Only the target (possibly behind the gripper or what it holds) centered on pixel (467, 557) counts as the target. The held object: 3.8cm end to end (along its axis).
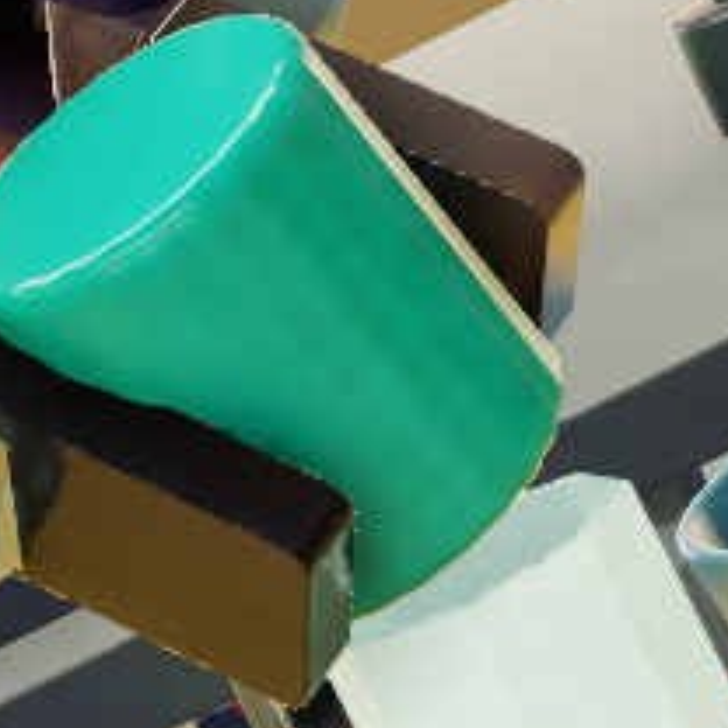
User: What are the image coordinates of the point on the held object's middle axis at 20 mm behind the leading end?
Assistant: [253, 316]
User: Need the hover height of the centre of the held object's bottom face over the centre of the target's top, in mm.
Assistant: 7.3 mm
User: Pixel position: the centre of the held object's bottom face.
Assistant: [394, 490]
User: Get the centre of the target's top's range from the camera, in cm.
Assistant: 32.2 cm
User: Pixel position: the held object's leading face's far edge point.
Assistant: [343, 411]
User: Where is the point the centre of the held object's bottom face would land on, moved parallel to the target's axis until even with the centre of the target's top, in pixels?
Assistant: [434, 567]
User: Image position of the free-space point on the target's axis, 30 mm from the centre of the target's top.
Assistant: [299, 232]
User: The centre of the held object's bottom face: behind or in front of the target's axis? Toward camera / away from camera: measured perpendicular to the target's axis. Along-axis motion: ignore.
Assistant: Behind
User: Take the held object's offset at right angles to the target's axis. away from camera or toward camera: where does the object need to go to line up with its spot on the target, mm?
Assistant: toward camera, 2.1 mm
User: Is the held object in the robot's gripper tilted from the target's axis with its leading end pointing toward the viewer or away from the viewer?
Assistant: Away
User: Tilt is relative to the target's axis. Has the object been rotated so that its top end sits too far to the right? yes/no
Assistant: no
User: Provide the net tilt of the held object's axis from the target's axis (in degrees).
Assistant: 19 deg
